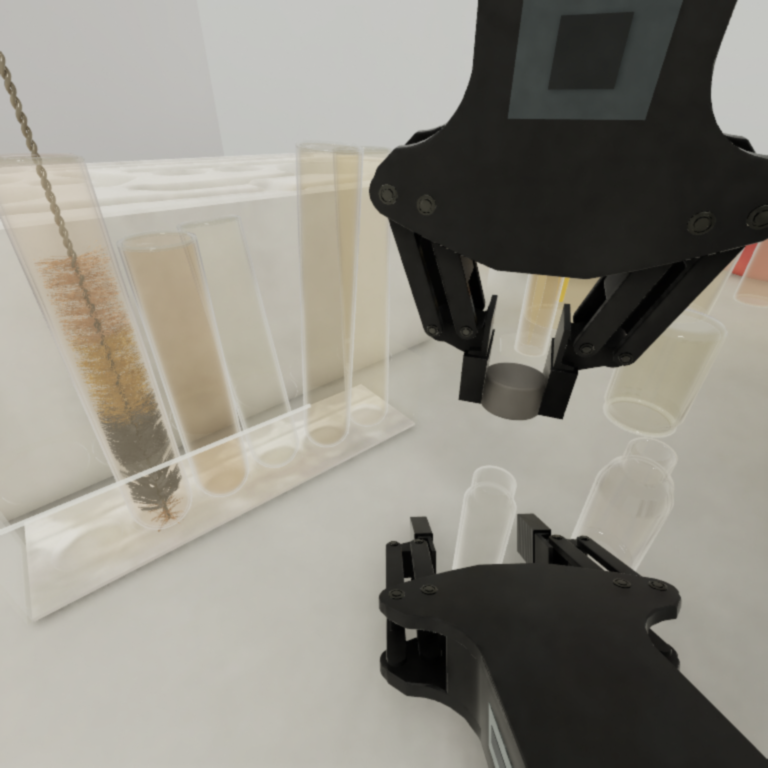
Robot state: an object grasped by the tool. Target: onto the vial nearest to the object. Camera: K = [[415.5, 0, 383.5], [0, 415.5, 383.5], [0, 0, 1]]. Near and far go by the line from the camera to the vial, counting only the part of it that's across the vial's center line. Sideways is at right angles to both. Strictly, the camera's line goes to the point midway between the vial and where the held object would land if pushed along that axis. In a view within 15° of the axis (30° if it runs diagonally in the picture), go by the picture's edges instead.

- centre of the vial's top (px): [494, 477]
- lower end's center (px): [509, 405]
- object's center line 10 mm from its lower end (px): [515, 380]
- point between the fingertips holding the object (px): [511, 393]
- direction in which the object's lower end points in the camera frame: [-0.04, 0.88, 0.47]
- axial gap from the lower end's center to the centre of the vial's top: 29.6 mm
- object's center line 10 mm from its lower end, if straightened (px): [514, 381]
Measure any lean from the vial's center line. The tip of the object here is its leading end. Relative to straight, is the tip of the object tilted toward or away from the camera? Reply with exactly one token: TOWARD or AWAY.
TOWARD
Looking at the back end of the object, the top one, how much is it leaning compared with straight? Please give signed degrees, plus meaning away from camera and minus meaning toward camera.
+5°
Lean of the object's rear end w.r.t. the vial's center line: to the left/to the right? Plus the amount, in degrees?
0 deg
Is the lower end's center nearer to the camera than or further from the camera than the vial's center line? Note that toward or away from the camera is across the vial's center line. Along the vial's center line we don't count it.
further
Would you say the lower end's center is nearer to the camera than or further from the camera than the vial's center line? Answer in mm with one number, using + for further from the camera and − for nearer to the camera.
+5.7
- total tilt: 5 deg
